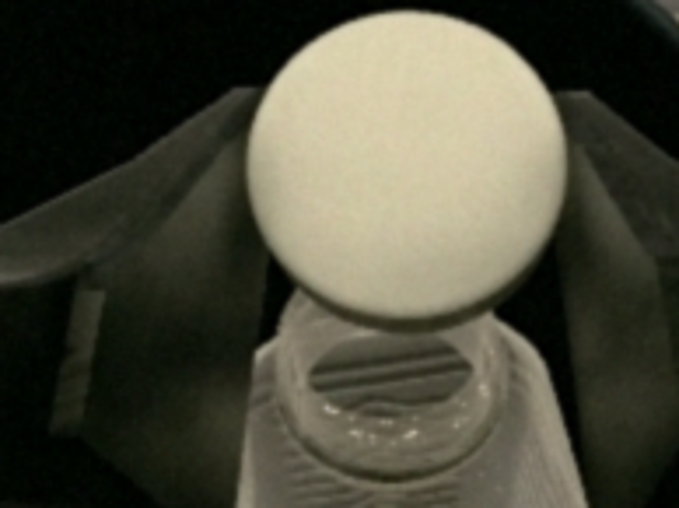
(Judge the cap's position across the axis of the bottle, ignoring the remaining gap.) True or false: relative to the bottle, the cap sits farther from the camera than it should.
False
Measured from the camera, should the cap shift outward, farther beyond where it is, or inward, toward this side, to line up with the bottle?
Outward
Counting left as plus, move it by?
4 mm
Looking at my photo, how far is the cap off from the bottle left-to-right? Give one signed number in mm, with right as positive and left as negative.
+4 mm
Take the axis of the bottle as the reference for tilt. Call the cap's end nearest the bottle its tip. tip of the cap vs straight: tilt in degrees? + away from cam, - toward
+23°
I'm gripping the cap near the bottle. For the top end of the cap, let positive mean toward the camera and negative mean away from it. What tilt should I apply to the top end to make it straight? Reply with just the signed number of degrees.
-23
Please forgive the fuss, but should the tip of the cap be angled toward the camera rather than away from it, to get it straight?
Yes
